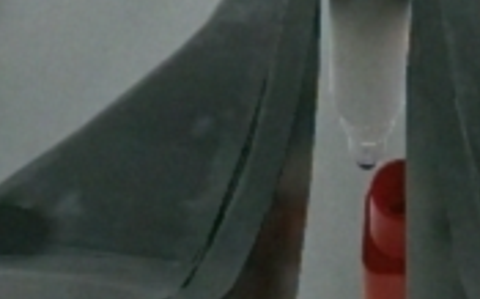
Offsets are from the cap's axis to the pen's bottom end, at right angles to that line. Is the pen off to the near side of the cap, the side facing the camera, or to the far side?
far
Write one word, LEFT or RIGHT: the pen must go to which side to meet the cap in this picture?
RIGHT
